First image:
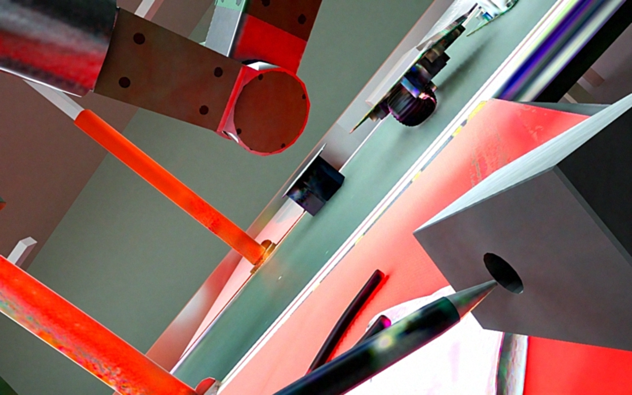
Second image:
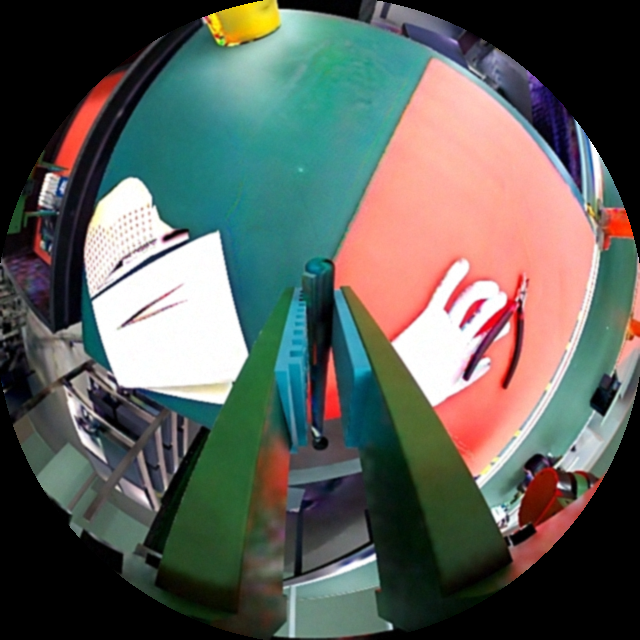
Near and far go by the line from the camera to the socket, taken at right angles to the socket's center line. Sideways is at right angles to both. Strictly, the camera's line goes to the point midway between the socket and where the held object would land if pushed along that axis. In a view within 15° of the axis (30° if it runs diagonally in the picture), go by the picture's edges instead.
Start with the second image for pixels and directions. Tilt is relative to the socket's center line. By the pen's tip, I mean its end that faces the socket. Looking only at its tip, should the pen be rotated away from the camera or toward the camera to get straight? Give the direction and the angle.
Toward the camera, 7°
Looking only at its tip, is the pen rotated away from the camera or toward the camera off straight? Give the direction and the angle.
Away from the camera, 7°
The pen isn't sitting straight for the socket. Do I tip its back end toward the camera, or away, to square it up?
Away
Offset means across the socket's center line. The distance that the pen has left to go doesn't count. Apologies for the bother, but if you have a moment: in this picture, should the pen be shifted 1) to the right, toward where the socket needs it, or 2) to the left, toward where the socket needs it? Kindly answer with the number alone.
1
